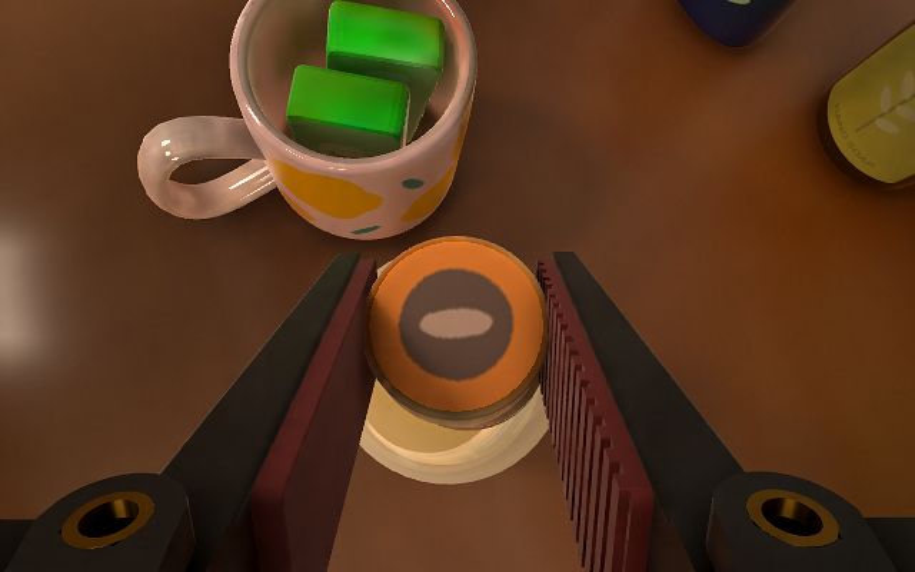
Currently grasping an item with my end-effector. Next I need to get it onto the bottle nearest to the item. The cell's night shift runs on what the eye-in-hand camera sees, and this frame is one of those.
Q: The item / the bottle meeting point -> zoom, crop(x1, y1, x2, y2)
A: crop(240, 210, 580, 550)
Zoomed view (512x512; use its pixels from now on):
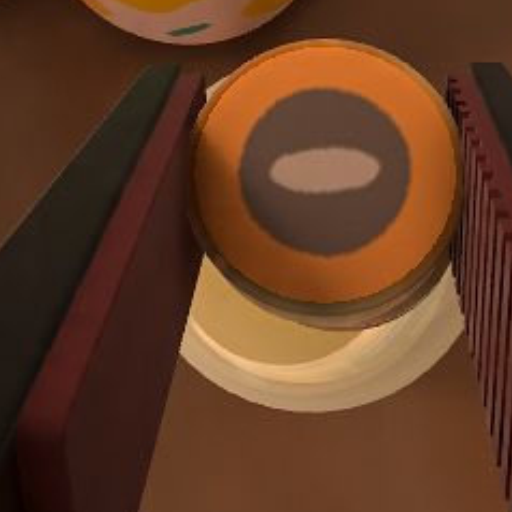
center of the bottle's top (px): [347, 203]
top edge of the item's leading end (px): [326, 69]
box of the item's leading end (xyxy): [197, 70, 455, 325]
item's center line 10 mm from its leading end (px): [325, 176]
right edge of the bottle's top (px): [465, 205]
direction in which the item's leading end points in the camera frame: [0.01, 0.27, 0.96]
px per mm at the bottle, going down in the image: 7.3
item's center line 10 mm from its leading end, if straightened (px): [335, 184]
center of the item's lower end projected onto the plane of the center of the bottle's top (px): [317, 202]
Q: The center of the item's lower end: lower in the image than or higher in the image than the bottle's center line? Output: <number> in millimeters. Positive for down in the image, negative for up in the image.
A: 0
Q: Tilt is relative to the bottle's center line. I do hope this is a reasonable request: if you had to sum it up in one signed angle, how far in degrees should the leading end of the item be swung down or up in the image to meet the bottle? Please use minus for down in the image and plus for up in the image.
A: +5.0°
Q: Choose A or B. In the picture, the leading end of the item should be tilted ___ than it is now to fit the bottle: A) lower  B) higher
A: B
